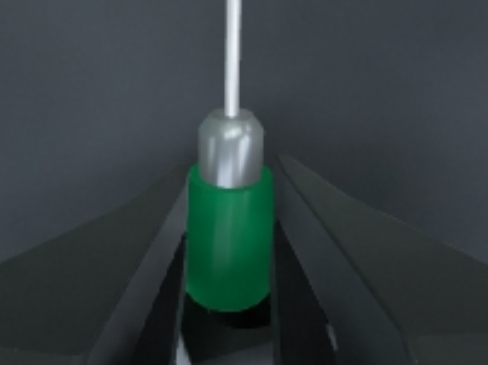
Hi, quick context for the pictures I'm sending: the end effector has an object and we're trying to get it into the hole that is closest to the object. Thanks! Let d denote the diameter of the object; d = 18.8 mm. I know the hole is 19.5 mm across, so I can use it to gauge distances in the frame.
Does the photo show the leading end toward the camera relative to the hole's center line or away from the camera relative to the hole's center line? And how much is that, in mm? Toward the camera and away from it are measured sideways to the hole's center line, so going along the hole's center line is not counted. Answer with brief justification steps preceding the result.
Leading end at (227, 286), hole at (252, 299)
Gap along the axis ≈ 1.4 mm
Pushed straight in, it lands at (228, 291)
Its miss has a component of 11.3 px away from the camera
Scale that way ≈ 2.69 px/mm
Offset = 11.3 / 2.69 = 4.2 mm
Answer: Away, 4.2 mm

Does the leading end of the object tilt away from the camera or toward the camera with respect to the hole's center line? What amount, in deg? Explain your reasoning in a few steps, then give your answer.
If it were straight, the object would be seen about 56° from end-on
It's seen about 52° from end-on
Its back end leans 56 - 52 = 4° toward the camera, so its leading end points away from the camera
Answer: Away, 4 deg

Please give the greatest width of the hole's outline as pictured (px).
93 px

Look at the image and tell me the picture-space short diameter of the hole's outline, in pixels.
54 px

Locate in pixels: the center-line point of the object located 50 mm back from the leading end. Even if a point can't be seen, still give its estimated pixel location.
(232, 55)

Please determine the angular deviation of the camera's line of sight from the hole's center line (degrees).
54 deg

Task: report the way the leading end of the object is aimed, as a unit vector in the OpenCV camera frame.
[-0.01, 0.90, 0.43]

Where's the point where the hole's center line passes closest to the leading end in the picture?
(251, 294)

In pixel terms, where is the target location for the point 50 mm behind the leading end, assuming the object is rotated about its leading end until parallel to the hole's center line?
(191, 55)
